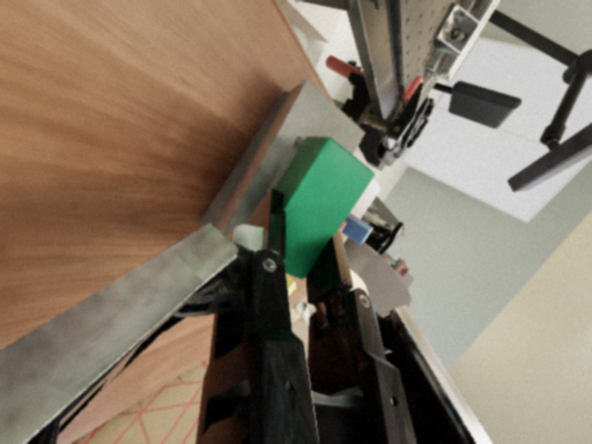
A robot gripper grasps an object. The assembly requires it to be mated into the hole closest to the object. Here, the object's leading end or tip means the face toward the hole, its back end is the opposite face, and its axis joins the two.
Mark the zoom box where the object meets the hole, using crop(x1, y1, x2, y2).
crop(170, 70, 390, 290)
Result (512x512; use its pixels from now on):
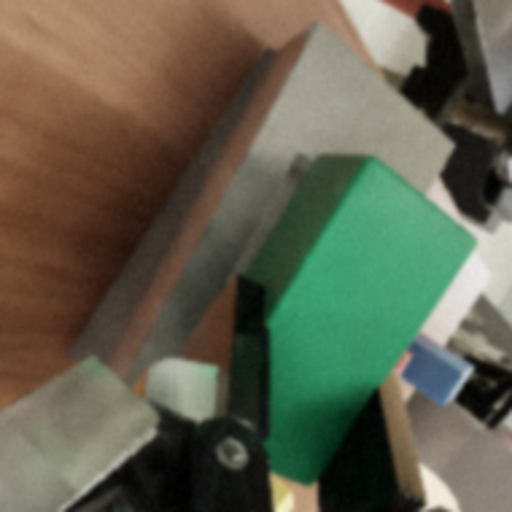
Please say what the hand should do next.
Tilt the object's back end 8 deg toward the top of the picture and 3 deg further from the camera, pivoting on its leading end. Then guide it straight in.
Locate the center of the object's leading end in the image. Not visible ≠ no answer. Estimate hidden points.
(296, 299)
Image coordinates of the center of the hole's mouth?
(285, 295)
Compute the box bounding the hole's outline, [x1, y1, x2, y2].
[173, 150, 389, 423]
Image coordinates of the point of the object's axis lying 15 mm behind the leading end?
(316, 318)
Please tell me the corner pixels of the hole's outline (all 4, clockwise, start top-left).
(298, 150), (389, 218), (274, 423), (173, 378)
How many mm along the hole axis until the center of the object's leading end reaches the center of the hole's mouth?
7 mm
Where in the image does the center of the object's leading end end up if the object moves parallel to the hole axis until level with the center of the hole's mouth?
(285, 295)
